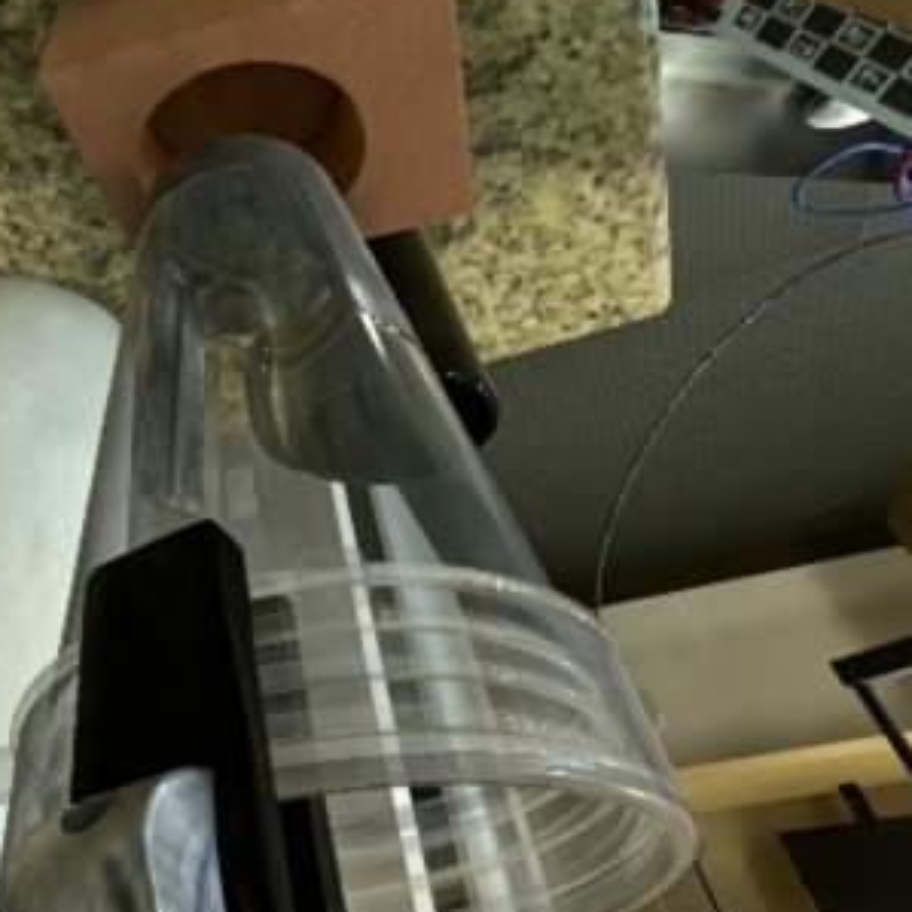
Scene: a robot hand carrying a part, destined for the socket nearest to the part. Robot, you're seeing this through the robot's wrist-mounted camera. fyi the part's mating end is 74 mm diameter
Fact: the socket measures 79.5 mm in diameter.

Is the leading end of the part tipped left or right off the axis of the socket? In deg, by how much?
1° left
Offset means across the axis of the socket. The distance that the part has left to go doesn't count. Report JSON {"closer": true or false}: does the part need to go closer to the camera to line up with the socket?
{"closer": true}
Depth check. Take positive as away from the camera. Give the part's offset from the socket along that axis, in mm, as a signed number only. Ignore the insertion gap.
+19
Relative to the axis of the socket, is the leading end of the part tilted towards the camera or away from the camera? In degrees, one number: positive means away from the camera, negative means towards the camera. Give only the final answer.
6
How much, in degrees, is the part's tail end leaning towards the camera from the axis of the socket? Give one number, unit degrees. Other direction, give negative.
6
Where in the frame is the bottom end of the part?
[239, 214]
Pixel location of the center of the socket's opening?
[251, 159]
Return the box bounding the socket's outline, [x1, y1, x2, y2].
[136, 61, 365, 240]
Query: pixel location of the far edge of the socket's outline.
[262, 240]
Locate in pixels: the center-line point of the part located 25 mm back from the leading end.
[246, 262]
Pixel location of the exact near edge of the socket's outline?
[237, 60]
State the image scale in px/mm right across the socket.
2.9
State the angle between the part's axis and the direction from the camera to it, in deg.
39
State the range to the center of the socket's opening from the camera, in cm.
22.8 cm
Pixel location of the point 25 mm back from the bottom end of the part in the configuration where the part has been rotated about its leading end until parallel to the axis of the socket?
[246, 268]
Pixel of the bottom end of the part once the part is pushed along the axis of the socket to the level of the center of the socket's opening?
[237, 202]
